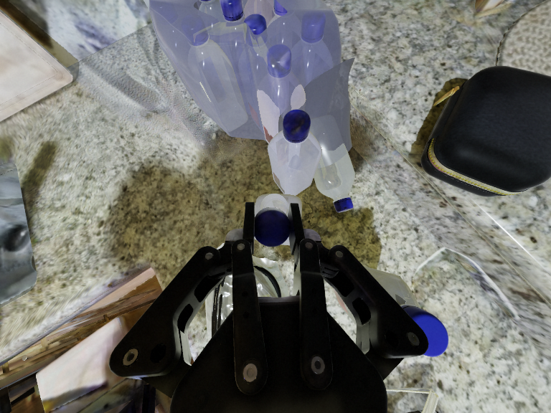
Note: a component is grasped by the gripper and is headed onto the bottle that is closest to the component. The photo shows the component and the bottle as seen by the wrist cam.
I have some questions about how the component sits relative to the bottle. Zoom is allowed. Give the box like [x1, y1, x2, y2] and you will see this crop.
[230, 180, 330, 280]
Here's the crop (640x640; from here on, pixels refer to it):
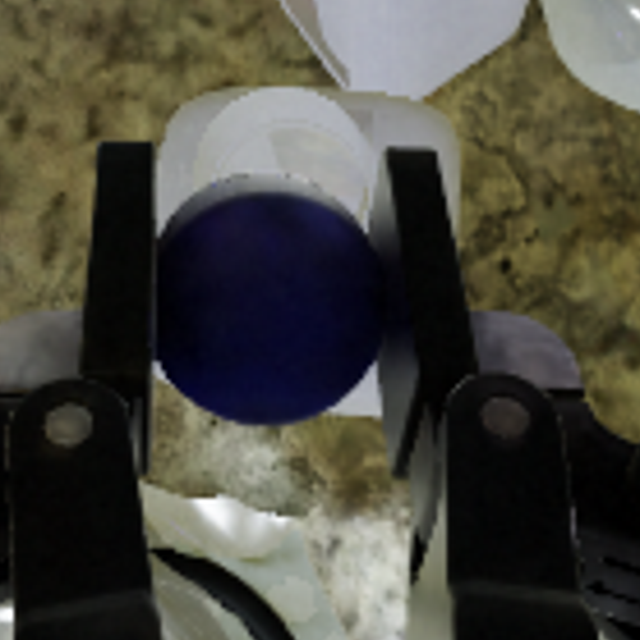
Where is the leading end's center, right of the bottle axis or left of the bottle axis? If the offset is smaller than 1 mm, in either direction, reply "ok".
left
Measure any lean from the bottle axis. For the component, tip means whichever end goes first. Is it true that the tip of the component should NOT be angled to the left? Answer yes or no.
yes
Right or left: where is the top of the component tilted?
right
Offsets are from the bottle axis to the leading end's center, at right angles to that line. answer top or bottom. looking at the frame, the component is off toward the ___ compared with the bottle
bottom
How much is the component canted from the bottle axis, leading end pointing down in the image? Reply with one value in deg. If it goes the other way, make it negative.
-23.2
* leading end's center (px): (261, 279)
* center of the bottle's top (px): (280, 169)
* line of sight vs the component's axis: 15.8°
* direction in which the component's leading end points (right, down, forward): [-0.08, -0.17, 0.98]
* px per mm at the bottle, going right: 6.7
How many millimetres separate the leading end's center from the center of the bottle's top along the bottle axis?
Can't tell exactly from nearly end-on: probably 6 to 23 mm. A side view would settle it.
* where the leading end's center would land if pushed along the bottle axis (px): (266, 287)
